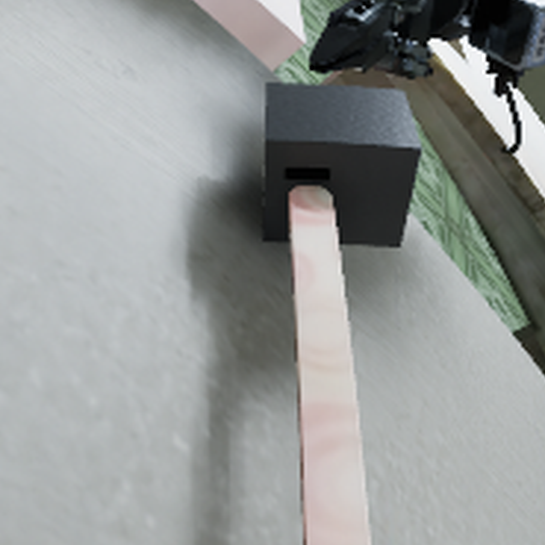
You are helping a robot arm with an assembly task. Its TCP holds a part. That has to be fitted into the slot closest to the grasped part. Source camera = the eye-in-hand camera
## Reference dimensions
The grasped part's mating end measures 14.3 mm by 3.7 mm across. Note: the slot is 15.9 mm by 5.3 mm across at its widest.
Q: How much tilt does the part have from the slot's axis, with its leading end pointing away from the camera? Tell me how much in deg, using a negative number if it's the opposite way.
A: 2
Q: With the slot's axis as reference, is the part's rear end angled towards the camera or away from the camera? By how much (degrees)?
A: towards, 2°
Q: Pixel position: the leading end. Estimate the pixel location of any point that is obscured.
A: [309, 189]
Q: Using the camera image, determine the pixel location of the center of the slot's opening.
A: [307, 173]
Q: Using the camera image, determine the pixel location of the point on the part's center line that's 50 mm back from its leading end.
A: [317, 283]
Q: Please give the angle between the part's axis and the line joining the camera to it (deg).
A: 33°
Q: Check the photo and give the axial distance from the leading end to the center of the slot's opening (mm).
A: 7 mm
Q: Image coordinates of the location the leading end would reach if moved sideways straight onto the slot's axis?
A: [308, 185]
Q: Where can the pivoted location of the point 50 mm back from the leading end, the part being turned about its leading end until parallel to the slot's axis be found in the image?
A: [316, 287]
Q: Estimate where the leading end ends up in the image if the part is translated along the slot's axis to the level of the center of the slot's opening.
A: [308, 177]
